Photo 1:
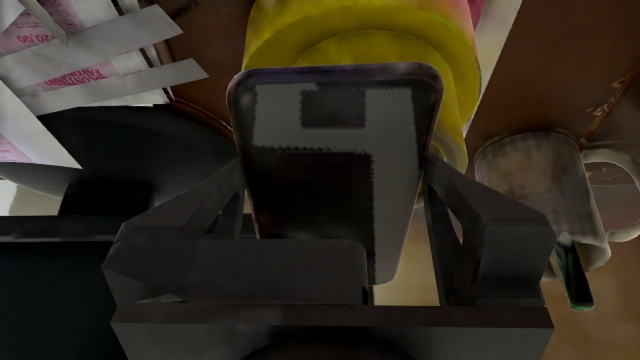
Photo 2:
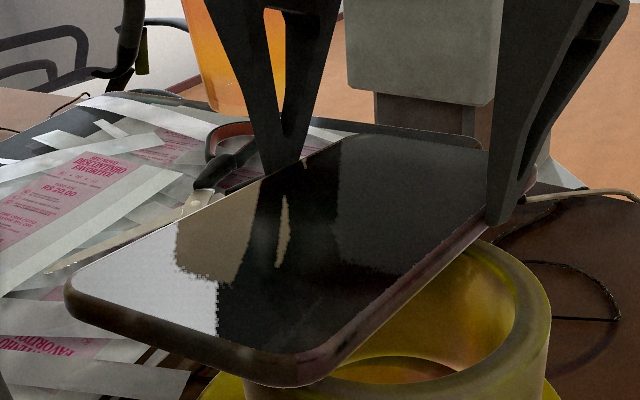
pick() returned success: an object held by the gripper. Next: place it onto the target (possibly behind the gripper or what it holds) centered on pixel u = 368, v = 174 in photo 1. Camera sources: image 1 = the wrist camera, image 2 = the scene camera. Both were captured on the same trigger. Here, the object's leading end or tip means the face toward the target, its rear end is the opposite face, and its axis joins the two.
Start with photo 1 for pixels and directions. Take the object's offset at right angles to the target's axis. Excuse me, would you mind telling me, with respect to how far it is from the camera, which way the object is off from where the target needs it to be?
Too near the camera

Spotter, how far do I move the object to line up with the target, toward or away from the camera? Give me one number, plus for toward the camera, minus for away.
-6 mm

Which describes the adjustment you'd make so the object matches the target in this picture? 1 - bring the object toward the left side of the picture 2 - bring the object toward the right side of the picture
2

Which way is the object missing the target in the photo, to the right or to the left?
It's missing it to the left.

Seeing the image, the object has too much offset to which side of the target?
The left

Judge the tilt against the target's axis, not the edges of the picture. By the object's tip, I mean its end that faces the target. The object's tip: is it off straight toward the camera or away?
Away, by 7°.
